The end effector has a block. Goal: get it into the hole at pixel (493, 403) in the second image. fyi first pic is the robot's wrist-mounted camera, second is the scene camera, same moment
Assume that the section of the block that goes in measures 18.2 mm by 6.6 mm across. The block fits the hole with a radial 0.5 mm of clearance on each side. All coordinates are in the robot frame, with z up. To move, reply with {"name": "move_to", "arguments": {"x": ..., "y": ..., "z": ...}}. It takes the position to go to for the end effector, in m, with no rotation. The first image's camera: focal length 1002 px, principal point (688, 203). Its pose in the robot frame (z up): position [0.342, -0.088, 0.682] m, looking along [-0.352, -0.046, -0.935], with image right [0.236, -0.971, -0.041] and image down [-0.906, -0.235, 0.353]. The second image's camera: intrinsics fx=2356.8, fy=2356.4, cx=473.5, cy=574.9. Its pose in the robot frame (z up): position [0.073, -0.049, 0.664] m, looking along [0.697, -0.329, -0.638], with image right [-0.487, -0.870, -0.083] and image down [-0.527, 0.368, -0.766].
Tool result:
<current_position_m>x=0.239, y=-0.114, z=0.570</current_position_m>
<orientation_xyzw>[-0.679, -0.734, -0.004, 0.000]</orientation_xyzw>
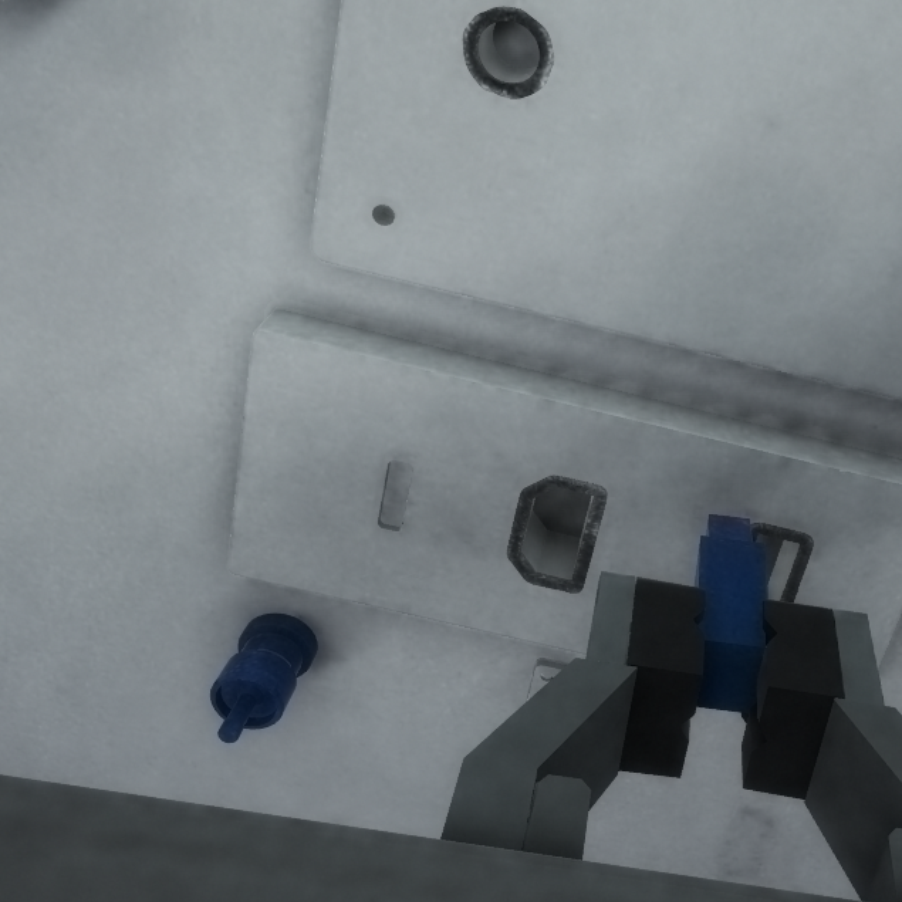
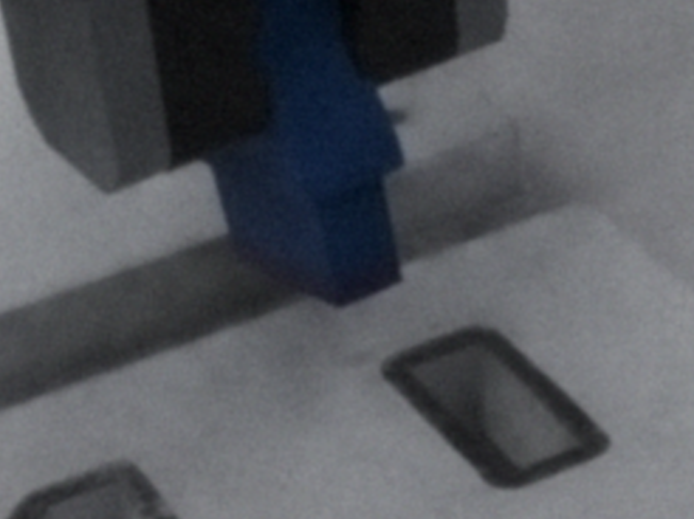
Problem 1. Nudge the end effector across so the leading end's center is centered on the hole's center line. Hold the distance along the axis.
{"name": "move_to", "arguments": {"x": 0.228, "y": -0.124, "z": 0.570}}

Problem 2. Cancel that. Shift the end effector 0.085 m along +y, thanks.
{"name": "move_to", "arguments": {"x": 0.239, "y": -0.029, "z": 0.570}}
